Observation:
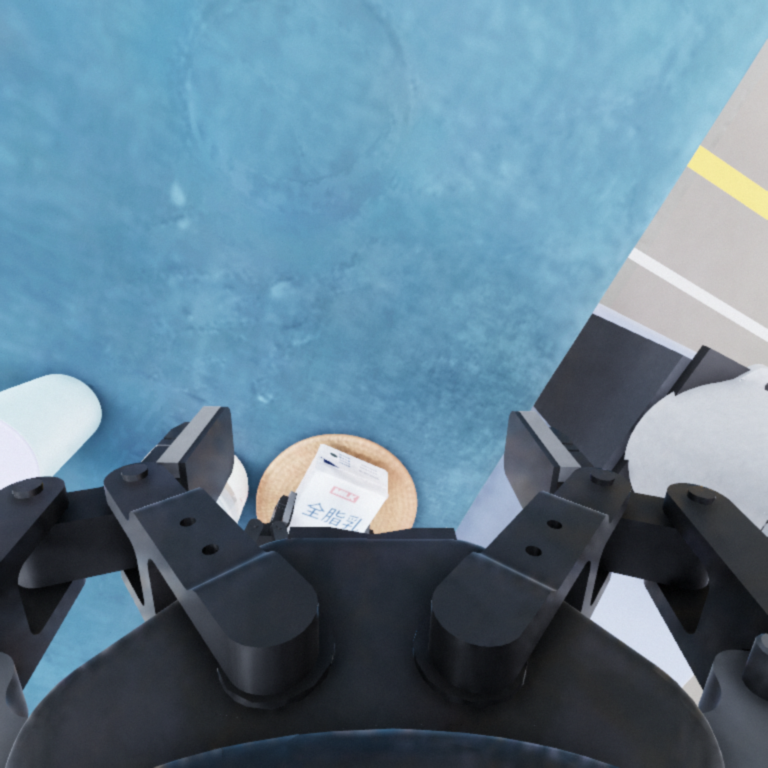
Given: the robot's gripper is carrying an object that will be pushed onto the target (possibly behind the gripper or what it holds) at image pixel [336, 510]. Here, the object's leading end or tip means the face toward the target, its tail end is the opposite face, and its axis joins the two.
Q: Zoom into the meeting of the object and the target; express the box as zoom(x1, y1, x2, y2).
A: zoom(220, 300, 510, 590)
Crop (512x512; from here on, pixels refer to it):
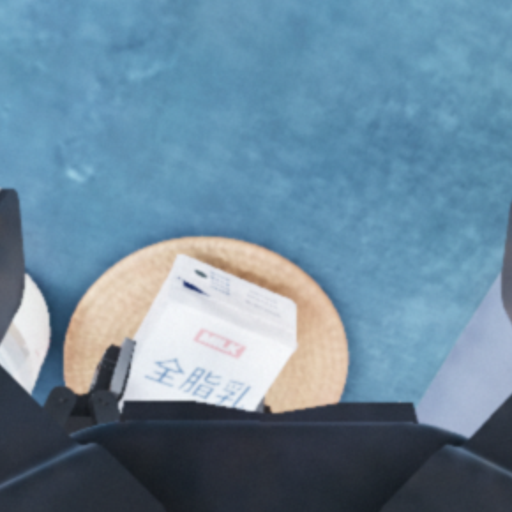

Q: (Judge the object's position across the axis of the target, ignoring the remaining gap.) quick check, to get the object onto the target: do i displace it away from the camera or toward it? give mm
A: away from the camera, 17.9 mm

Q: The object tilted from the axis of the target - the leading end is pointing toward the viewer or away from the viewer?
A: Toward

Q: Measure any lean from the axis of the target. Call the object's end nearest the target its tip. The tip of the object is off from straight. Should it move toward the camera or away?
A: away

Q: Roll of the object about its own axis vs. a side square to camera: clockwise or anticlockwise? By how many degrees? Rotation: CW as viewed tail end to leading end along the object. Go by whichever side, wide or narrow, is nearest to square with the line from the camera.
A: 17° clockwise
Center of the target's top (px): (205, 371)
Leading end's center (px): (193, 351)
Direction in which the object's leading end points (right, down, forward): [0.01, -0.44, 0.90]
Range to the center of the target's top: 48.0 cm
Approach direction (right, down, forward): [-0.03, -0.34, 0.94]
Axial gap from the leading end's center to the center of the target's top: 9.2 mm
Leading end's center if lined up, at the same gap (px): (204, 381)
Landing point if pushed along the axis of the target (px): (195, 341)
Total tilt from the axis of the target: 7°
